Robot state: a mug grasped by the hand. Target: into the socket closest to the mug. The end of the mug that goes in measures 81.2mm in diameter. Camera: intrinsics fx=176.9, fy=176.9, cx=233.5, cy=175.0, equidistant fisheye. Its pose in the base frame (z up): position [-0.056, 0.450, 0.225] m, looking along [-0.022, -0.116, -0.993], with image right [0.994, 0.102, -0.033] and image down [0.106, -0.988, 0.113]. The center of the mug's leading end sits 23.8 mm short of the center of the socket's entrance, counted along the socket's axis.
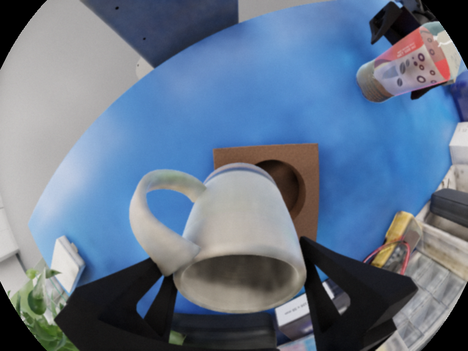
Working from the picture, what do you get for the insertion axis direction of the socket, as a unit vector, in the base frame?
[0.00, 0.00, -1.00]
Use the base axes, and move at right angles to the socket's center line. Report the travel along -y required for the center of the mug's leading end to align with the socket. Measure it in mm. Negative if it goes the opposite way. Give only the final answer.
-3.9
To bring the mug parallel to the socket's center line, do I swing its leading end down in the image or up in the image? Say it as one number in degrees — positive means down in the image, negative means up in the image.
15
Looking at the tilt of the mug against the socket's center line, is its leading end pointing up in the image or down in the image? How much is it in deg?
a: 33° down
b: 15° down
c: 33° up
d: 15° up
d
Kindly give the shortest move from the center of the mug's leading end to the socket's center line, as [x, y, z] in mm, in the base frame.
[37.7, 3.9, 0.0]
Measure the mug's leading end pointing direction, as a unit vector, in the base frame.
[-0.05, 0.25, -0.97]
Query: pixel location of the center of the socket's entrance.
(272, 195)
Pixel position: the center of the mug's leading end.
(239, 201)
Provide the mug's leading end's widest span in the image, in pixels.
79 px
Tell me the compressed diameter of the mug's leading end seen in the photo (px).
69 px
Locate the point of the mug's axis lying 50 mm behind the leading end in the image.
(240, 233)
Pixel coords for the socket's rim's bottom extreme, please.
(270, 228)
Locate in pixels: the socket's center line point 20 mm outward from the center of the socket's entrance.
(275, 200)
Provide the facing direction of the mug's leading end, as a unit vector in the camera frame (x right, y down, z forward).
[0.01, -0.36, 0.93]
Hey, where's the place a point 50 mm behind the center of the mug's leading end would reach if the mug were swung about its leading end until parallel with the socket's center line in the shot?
(239, 218)
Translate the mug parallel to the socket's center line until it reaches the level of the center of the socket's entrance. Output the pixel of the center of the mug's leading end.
(239, 195)
